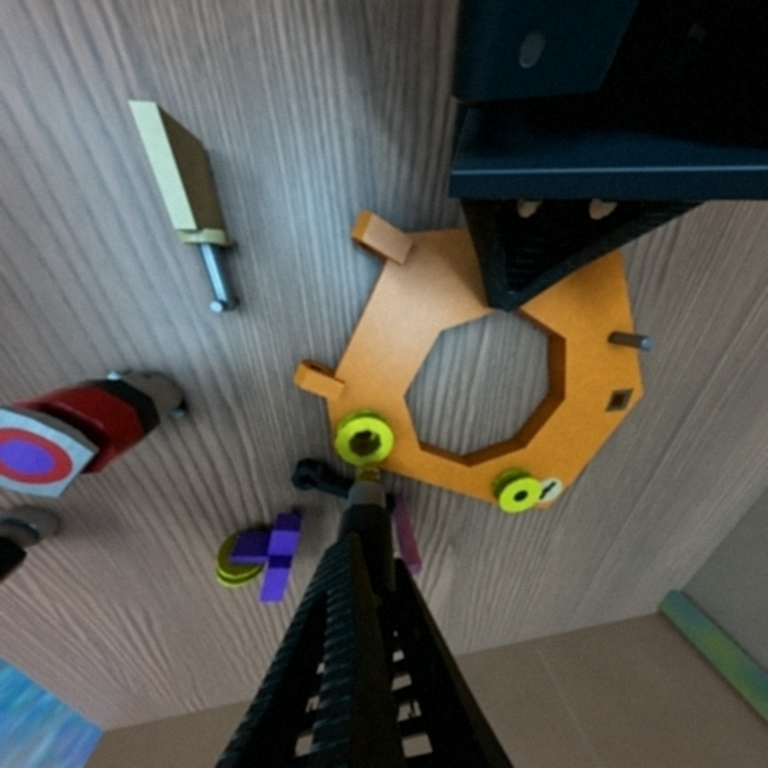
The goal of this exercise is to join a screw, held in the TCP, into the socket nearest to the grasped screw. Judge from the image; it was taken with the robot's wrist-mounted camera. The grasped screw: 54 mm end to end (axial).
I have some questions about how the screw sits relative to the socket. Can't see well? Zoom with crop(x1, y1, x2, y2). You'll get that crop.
crop(290, 390, 470, 570)
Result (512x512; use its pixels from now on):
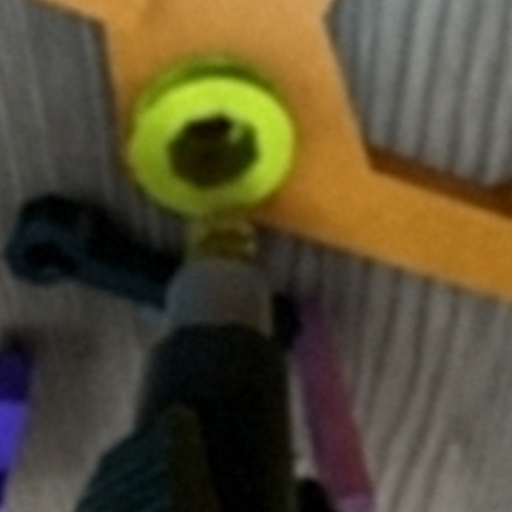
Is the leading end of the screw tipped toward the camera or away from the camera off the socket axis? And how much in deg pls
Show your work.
If it were straight, the screw would be seen about 42° from end-on
It's seen about 47° from end-on
Its tail end leans 47 - 42 = 5° away from the camera, so its leading end points toward the camera
Answer: toward, 5°
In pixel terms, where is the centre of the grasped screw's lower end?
(222, 216)
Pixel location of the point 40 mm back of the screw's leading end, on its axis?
(212, 462)
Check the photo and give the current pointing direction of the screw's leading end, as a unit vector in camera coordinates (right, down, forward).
[-0.03, -0.46, 0.89]
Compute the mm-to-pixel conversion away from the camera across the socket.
3.9
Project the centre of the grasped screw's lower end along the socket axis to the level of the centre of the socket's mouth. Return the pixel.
(215, 152)
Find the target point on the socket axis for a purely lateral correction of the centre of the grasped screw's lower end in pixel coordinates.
(219, 216)
